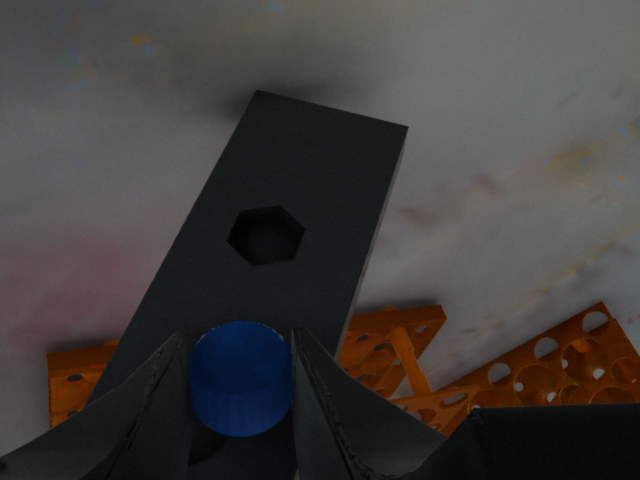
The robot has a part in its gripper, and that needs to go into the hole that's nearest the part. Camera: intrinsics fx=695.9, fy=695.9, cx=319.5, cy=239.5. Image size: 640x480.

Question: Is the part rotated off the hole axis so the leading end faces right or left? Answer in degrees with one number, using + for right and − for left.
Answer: -2
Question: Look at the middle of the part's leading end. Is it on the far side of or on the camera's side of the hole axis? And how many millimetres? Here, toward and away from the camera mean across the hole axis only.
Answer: camera's side, 7.4 mm
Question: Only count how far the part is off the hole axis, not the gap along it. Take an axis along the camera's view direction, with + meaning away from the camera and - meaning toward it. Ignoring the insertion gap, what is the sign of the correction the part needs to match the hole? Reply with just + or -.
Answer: +
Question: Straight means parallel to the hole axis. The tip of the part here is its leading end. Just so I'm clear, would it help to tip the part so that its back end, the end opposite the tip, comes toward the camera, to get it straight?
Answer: Yes
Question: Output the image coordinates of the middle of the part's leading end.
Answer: [242, 392]
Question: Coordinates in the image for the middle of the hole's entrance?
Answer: [185, 417]
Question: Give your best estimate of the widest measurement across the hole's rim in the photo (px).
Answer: 101 px
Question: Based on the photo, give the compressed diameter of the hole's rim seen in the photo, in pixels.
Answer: 90 px
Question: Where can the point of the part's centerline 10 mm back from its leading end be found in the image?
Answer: [240, 363]
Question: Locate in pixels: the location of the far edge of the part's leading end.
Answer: [233, 354]
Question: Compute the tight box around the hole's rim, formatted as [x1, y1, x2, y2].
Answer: [135, 372, 234, 465]
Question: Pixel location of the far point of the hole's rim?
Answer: [178, 373]
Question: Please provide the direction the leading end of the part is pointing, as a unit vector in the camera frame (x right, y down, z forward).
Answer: [-0.03, 0.74, 0.67]
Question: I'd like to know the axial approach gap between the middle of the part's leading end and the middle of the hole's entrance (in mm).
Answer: 22.9 mm
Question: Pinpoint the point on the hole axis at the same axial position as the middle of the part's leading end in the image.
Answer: [173, 375]
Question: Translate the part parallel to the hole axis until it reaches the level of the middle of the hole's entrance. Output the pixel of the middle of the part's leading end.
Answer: [246, 432]
